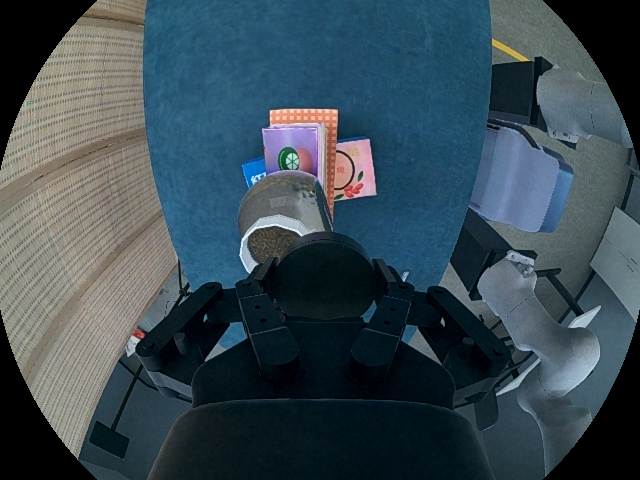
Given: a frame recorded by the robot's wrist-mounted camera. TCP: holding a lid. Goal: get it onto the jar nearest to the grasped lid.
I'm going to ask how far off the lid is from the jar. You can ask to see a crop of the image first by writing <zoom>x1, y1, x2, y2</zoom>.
<zoom>190, 130, 470, 410</zoom>
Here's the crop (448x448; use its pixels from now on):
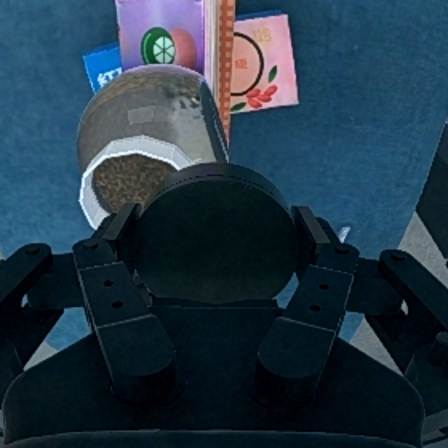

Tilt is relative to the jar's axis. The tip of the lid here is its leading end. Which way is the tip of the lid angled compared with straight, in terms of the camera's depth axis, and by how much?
Away from the camera, 8°

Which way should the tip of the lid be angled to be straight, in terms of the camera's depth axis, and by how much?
Toward the camera, 8°
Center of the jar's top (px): (139, 206)
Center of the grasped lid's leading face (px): (215, 234)
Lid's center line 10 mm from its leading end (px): (215, 247)
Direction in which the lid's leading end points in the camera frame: [0.03, -0.40, 0.92]
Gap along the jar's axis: 15 mm
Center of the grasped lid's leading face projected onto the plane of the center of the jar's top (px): (216, 212)
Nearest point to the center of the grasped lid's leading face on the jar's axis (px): (133, 227)
